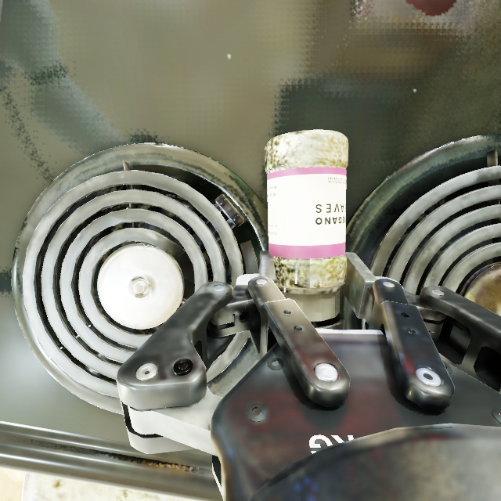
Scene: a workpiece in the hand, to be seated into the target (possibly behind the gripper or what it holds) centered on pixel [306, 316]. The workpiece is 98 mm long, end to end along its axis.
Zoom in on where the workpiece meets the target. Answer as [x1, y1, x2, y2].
[120, 100, 400, 380]
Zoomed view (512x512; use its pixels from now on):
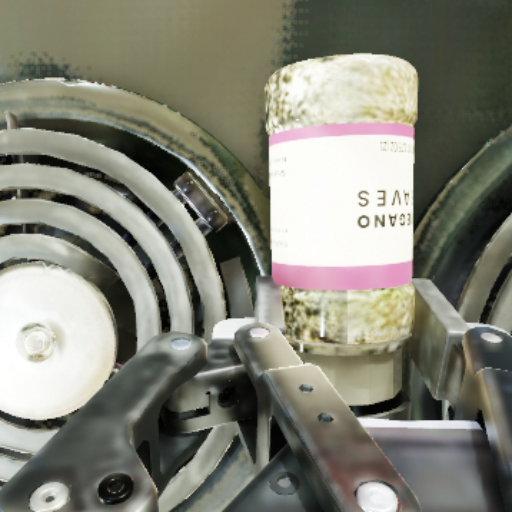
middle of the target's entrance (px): [340, 395]
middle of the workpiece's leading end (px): [341, 384]
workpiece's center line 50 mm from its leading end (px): [340, 231]
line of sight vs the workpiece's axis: 71 degrees
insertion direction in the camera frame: [0.04, 1.00, 0.07]
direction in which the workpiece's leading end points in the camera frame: [0.03, 0.99, 0.13]
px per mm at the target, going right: 3.1
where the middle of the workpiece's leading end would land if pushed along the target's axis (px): [341, 395]
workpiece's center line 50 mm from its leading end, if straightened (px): [337, 231]
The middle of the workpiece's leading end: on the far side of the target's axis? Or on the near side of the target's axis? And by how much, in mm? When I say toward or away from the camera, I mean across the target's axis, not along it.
near side, 0.1 mm
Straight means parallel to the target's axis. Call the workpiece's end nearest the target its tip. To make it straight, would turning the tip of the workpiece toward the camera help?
Yes
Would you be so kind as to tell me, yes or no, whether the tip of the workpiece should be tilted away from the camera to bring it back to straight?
No
